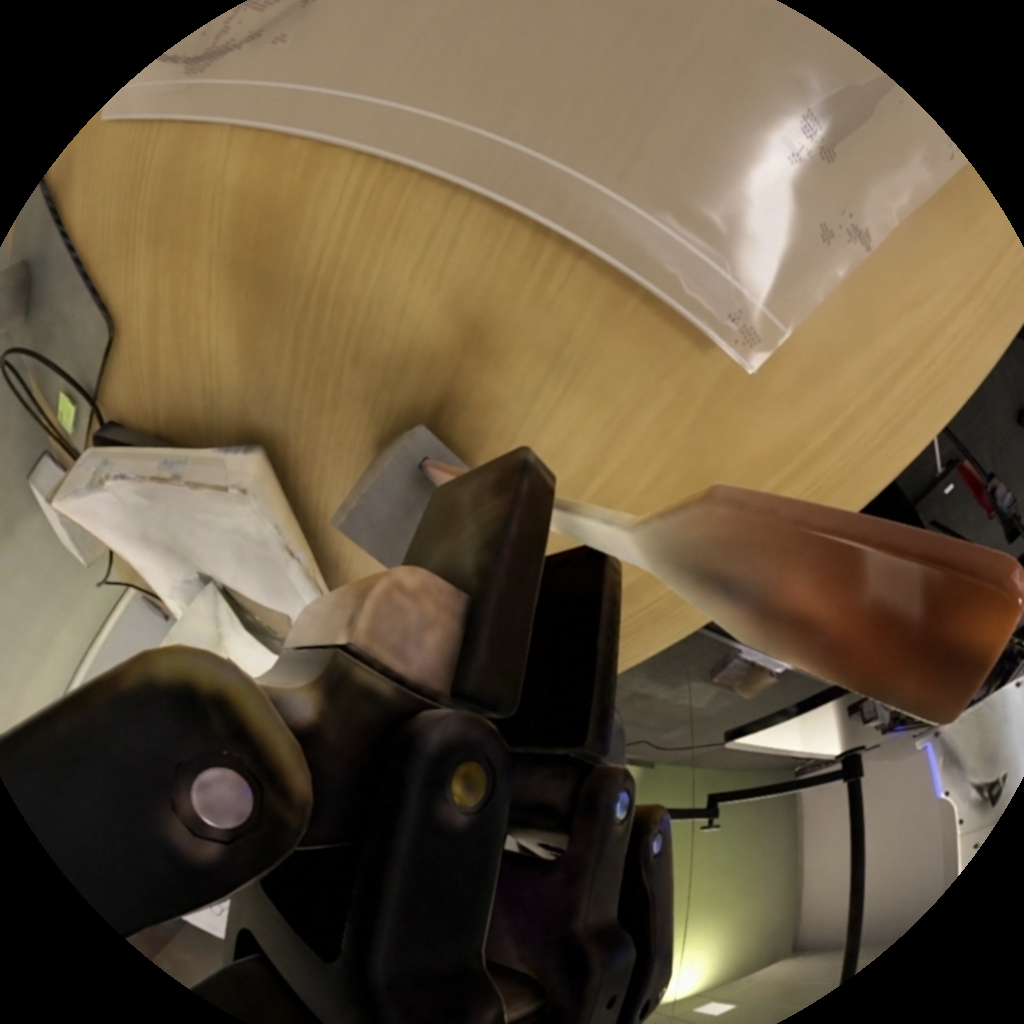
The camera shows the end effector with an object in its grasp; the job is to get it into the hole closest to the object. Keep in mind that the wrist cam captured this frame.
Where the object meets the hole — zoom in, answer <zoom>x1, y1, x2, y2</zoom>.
<zoom>370, 420, 470, 520</zoom>
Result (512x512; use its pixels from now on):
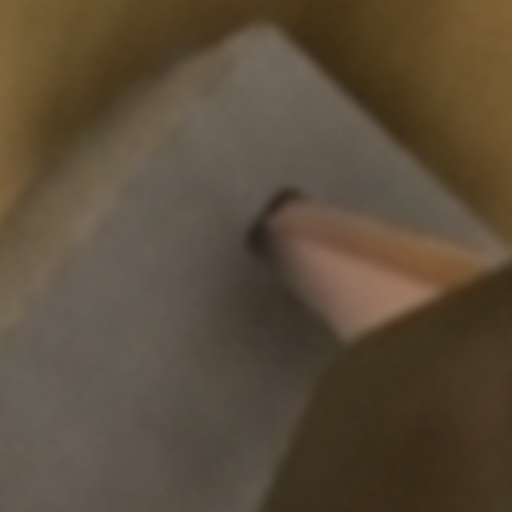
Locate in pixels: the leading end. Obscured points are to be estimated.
(318,272)
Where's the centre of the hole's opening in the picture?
(334,276)
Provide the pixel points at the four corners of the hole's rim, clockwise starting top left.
(287,181), (427,310), (381,369), (238,240)
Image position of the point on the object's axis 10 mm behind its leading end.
(358,285)
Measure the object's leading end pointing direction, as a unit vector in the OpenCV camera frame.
[-0.45, -0.18, 0.88]
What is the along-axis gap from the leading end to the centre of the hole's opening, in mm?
3.5
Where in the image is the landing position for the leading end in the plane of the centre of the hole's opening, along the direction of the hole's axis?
(302,275)
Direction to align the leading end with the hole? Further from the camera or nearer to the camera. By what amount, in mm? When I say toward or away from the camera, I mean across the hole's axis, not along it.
2.4 mm further
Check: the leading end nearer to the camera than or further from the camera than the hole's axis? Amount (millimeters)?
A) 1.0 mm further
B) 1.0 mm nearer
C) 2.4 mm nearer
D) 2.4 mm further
C
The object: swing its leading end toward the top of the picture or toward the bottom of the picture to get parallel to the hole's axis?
down
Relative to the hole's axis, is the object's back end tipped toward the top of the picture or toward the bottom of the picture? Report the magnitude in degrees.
7° down
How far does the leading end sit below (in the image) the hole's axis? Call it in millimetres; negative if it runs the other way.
-0.4
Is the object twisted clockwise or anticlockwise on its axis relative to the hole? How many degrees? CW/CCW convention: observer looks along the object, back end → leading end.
11° clockwise
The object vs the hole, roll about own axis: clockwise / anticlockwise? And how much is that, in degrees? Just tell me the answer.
11° clockwise
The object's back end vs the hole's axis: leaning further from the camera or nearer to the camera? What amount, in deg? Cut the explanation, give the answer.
5° nearer
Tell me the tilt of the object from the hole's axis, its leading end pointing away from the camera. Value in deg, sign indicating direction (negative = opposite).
5
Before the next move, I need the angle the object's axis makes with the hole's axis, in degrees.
9
